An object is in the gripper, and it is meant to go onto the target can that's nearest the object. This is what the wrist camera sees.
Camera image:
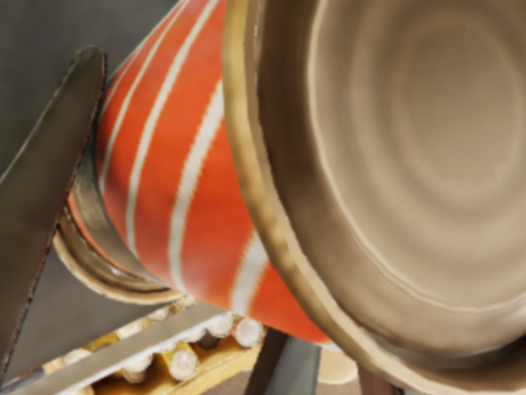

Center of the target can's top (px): [152, 200]
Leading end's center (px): [169, 172]
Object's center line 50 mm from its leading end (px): [278, 148]
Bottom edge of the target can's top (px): [152, 305]
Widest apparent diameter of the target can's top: 210 px
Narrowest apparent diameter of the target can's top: 205 px
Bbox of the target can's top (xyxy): [43, 96, 251, 305]
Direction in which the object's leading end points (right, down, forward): [-0.40, 0.06, 0.91]
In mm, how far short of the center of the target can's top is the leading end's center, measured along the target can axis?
Hard to tell when looking along the axis: about 0 to 14 mm. A look from the side would help.
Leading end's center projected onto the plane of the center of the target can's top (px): [164, 173]
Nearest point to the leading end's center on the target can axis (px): [156, 201]
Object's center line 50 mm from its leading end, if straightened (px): [228, 165]
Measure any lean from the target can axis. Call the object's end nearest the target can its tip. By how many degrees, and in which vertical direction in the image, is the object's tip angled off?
3° down
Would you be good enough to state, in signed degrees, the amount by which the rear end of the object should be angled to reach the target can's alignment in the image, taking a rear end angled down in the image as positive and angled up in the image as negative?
+3°
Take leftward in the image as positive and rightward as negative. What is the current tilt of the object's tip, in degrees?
10°
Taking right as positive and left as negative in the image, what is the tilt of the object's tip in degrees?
-10°
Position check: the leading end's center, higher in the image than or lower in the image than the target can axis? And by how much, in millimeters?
Higher, 7.2 mm
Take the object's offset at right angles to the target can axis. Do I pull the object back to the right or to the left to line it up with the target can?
left
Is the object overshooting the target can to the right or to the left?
right
